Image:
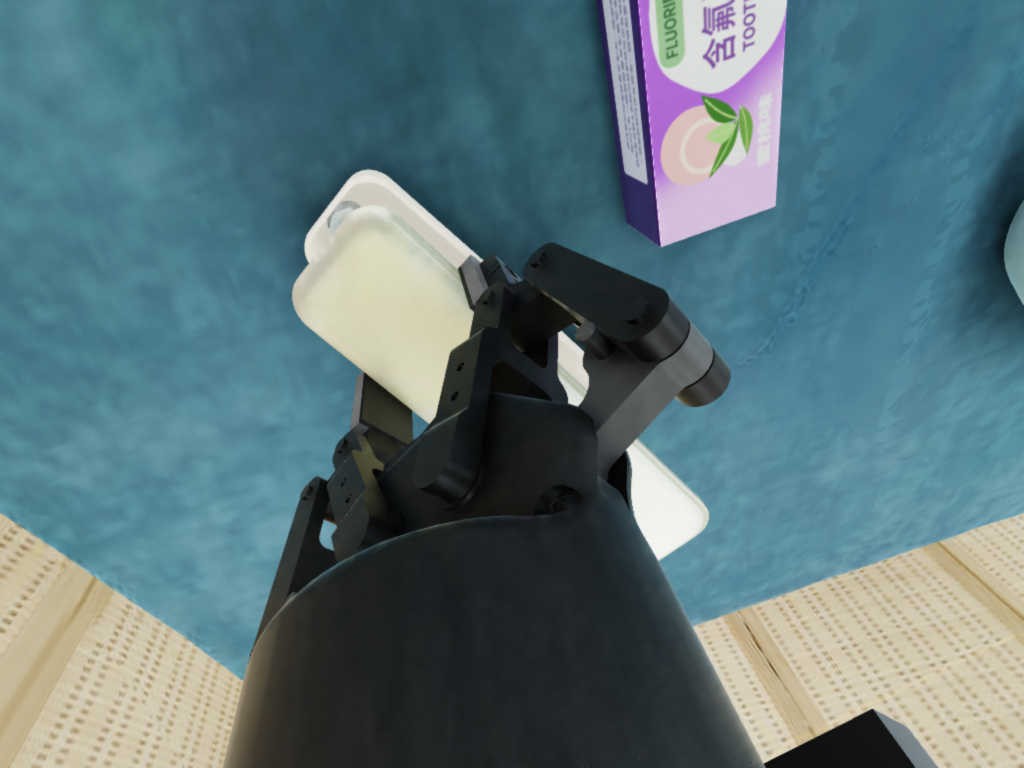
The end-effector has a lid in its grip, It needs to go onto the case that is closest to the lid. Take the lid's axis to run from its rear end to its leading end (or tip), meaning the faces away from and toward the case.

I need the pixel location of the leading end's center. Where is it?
(524, 418)

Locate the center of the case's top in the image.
(499, 346)

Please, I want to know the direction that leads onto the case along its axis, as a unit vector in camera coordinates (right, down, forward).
[-0.20, -0.56, 0.81]

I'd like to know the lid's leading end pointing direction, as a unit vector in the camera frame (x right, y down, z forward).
[-0.03, -0.42, 0.91]

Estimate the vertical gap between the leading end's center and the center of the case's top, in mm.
52.9 mm

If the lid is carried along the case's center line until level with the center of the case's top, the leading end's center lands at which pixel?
(501, 353)

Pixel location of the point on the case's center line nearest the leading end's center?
(522, 410)

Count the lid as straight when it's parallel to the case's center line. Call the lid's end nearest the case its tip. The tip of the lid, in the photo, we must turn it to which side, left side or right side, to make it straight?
left

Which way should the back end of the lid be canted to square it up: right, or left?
It should be canted right.

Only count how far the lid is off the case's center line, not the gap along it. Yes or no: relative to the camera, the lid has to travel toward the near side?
Yes

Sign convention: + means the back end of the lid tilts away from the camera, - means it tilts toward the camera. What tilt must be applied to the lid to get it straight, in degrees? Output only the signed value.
+12

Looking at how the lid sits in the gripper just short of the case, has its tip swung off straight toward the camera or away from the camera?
Its tip has swung 12° away from the camera.
